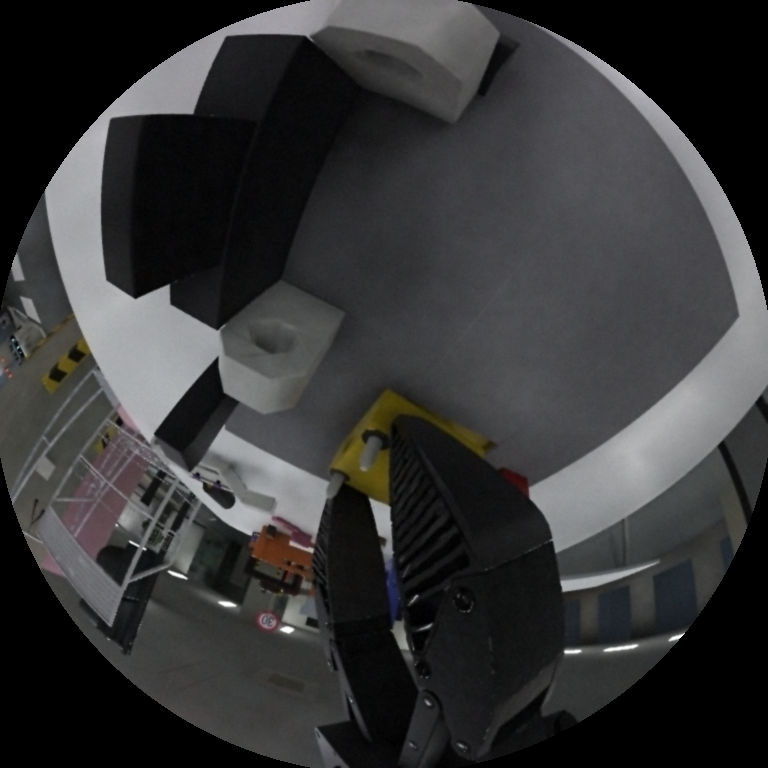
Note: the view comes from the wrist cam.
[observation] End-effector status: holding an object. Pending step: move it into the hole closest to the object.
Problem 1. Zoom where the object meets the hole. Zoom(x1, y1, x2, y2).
zoom(240, 270, 550, 580)
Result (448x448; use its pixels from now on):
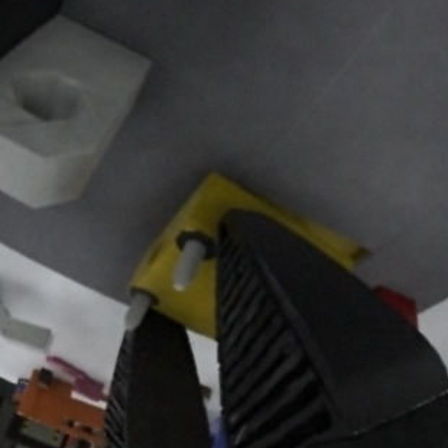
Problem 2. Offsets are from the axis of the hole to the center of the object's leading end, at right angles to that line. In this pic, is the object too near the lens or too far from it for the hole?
Too near
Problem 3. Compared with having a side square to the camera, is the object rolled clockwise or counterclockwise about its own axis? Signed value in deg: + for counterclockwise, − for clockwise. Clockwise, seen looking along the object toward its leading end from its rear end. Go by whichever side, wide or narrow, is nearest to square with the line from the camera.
-22
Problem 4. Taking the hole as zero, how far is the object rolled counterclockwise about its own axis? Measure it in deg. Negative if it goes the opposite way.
-1
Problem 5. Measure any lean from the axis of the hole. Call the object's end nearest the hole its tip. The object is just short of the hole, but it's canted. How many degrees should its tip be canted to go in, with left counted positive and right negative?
+7°
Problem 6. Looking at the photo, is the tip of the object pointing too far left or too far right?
It's pointing too far right.
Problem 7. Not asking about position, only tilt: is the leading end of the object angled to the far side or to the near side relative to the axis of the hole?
Far side
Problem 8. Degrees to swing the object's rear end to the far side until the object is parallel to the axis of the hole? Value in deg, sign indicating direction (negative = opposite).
+2
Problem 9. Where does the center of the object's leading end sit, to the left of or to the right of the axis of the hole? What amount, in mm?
8 mm left
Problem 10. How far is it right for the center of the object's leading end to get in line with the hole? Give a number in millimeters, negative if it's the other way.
+8
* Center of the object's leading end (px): x=242, y=253
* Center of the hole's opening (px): x=267, y=260
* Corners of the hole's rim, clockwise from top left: x=242, y=186, x=374, y=253, x=284, y=309, x=172, y=263
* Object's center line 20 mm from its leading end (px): x=223, y=311
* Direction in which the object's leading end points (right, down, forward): [0.30, -0.62, 0.73]
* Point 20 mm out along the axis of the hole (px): x=260, y=316
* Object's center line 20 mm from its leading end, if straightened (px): x=232, y=313
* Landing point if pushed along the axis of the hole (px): x=244, y=239
